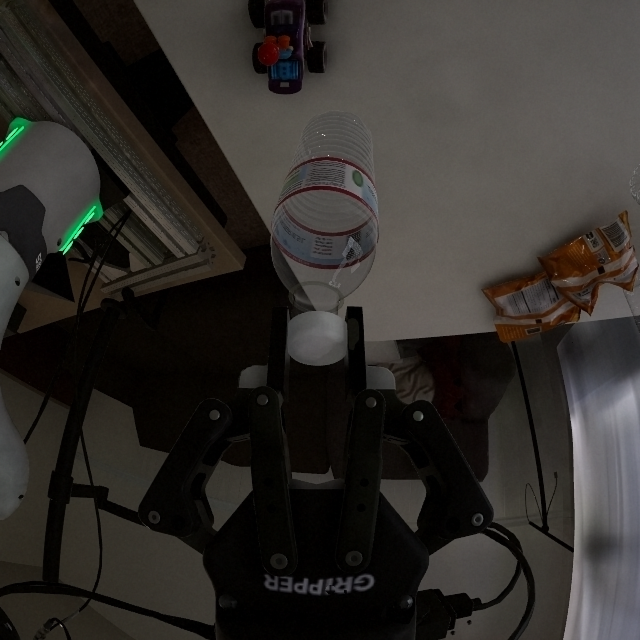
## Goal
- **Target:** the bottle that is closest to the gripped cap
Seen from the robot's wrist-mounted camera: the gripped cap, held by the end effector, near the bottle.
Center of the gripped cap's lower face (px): (317, 329)
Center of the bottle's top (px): (313, 316)
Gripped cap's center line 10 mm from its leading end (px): (317, 348)
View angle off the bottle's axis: 58 deg
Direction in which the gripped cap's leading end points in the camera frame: [0.01, -0.79, 0.61]
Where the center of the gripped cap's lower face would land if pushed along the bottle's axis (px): (319, 313)
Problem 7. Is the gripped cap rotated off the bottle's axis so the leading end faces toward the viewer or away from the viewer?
Away
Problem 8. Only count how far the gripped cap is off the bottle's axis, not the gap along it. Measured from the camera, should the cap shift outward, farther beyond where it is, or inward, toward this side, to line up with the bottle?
Outward
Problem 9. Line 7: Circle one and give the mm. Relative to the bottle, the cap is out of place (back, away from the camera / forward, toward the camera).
Forward, toward the camera, 3.0 mm
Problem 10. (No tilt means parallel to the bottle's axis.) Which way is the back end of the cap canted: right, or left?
It's canted right.
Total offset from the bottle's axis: 3.9 mm
